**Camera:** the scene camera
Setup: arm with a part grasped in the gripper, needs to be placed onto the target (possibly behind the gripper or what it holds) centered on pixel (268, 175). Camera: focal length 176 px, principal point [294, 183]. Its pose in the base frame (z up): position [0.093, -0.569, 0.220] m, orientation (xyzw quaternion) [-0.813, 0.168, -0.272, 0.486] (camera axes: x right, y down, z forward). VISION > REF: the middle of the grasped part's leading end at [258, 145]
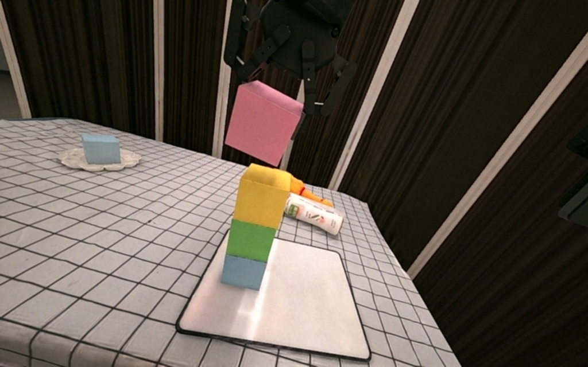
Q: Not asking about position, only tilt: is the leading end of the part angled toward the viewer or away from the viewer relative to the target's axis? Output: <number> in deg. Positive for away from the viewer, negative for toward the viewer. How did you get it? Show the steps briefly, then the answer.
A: If it were straight, the part would be seen about 77° from end-on
It's seen about 63° from end-on
Its upper end leans 77 - 63 = 14° toward the viewer, so its leading end points away from the viewer
Answer: 14

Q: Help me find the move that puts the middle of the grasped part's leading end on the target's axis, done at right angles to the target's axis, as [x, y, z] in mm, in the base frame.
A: [23.3, -8.0, 0.0]

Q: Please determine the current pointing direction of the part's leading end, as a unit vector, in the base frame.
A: [-0.01, 0.27, -0.96]

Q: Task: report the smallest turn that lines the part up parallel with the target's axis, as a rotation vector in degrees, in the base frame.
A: [-15, -1, 0]

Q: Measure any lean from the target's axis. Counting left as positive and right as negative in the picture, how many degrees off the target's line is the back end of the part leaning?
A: -8°

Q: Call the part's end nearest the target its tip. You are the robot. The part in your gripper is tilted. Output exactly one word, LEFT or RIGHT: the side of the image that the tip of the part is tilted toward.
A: LEFT

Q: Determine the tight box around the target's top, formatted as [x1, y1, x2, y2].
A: [239, 162, 291, 191]

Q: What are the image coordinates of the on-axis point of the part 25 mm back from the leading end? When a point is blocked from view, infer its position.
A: [264, 129]

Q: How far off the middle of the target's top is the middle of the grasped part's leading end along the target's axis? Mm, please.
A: 43.7 mm

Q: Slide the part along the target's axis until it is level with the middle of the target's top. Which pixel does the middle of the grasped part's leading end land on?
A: [252, 172]
